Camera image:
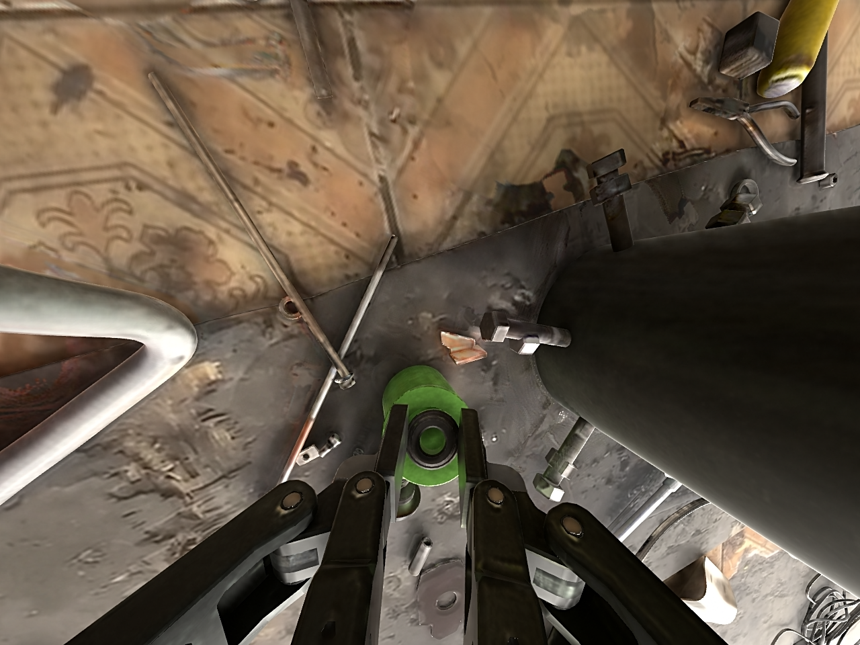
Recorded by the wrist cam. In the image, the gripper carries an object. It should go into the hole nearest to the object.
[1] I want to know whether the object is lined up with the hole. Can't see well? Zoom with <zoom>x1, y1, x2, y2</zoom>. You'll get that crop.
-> <zoom>370, 400, 480, 510</zoom>
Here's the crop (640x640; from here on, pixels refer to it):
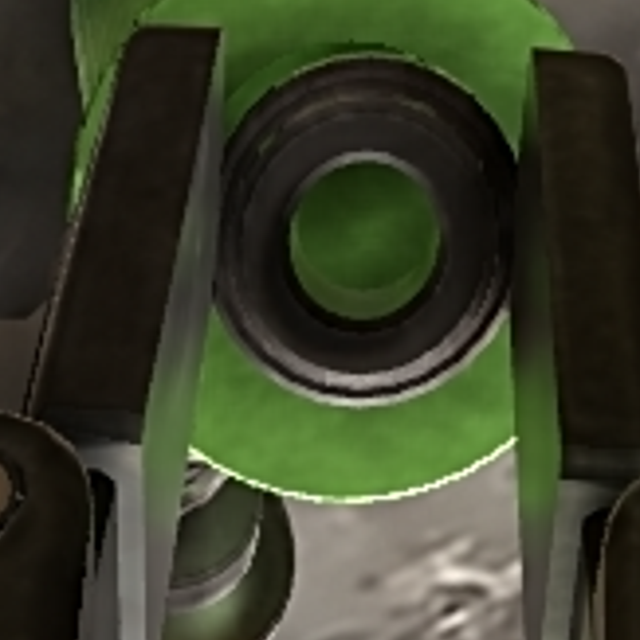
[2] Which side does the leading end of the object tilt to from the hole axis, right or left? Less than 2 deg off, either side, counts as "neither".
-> neither
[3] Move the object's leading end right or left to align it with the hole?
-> Left
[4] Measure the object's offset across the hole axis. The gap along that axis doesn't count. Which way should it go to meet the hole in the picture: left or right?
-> Left
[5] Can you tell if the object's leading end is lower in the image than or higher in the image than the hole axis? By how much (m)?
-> 0.0000 m
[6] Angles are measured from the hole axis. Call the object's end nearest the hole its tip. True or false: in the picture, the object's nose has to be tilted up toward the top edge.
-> True
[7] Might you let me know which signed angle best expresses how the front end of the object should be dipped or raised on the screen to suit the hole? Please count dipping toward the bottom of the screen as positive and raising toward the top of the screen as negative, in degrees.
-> -3°
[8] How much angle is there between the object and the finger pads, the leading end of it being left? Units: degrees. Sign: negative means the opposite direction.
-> 0
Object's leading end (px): (365, 214)
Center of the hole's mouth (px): (344, 203)
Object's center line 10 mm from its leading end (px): (364, 239)
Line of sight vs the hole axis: 13 deg
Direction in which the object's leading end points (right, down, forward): [0.02, 0.23, 0.97]
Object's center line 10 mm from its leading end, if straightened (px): (363, 247)
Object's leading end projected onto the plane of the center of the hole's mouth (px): (365, 203)
